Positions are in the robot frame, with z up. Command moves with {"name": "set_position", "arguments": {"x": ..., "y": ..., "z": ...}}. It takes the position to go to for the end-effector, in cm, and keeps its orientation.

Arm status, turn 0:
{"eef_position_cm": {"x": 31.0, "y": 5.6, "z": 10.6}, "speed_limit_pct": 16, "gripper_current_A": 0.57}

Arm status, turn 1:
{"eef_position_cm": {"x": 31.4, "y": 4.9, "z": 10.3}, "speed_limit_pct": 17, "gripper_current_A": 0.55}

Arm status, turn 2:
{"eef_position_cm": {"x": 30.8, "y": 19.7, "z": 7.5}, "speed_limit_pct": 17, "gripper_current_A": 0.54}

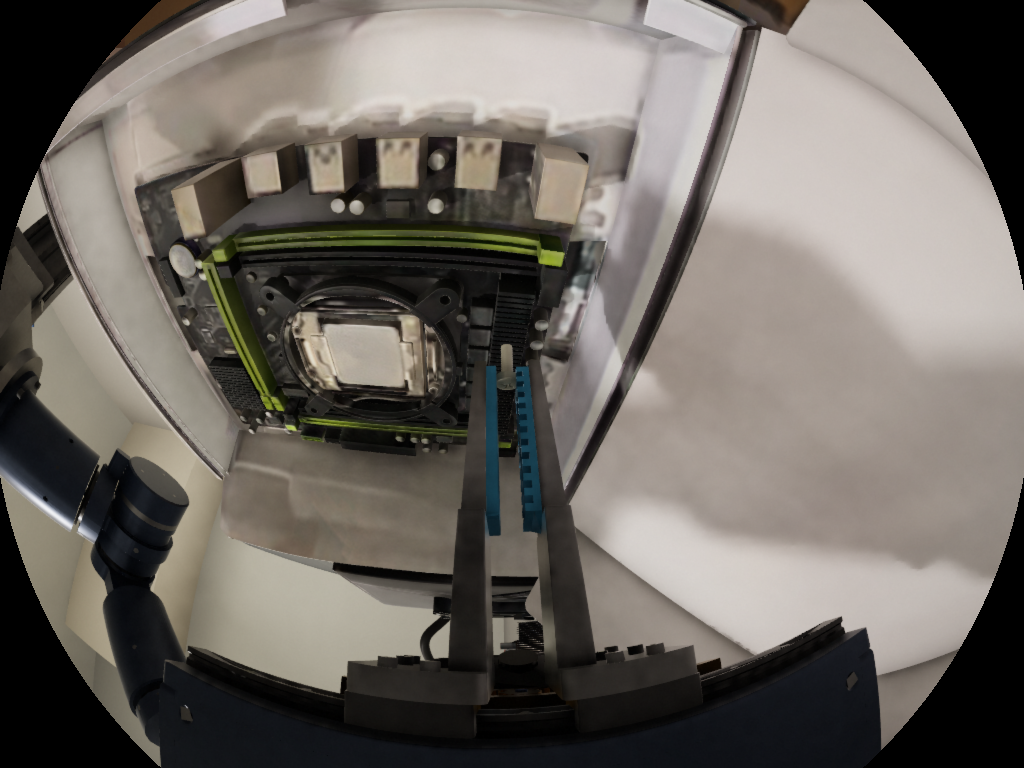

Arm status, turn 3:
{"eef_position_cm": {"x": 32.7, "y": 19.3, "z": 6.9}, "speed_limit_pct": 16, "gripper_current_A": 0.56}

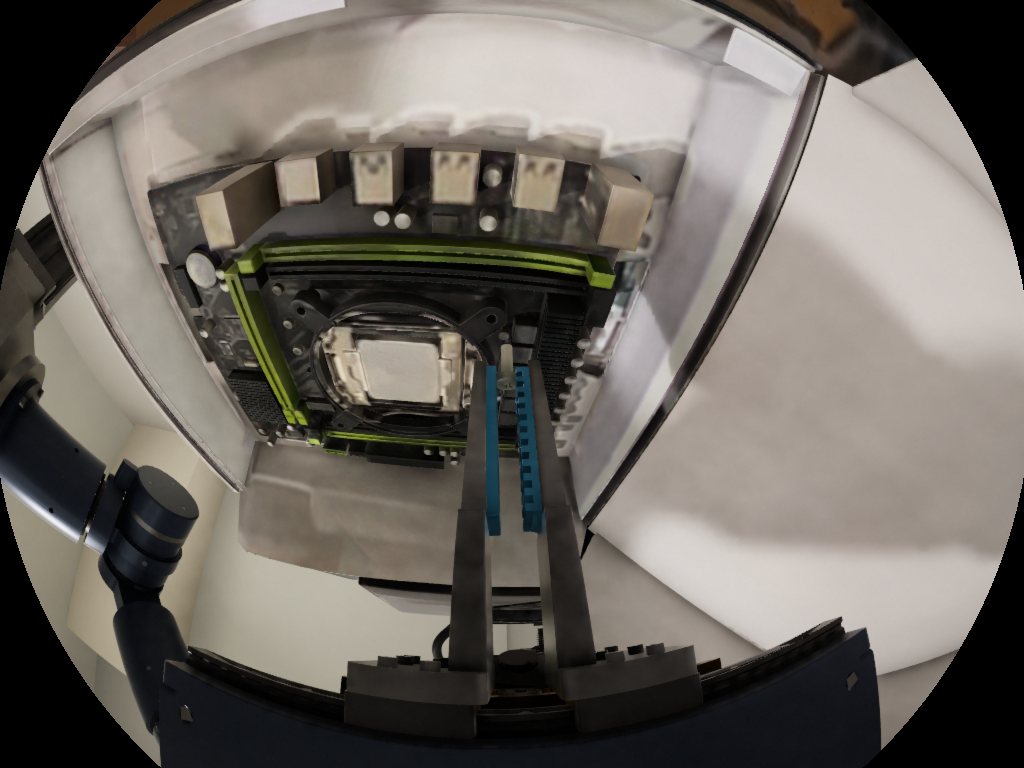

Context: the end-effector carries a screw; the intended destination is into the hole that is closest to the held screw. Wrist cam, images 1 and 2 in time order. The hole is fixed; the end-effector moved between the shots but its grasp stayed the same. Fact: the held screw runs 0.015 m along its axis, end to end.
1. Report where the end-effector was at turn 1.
{"x": 31.4, "y": 4.9, "z": 10.3}
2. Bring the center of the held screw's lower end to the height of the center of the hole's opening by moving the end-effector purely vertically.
{"name": "set_position", "arguments": {"x": 32.7, "y": 19.3, "z": 5.1}}
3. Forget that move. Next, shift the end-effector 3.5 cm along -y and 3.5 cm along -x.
{"name": "set_position", "arguments": {"x": 29.2, "y": 15.8, "z": 6.9}}
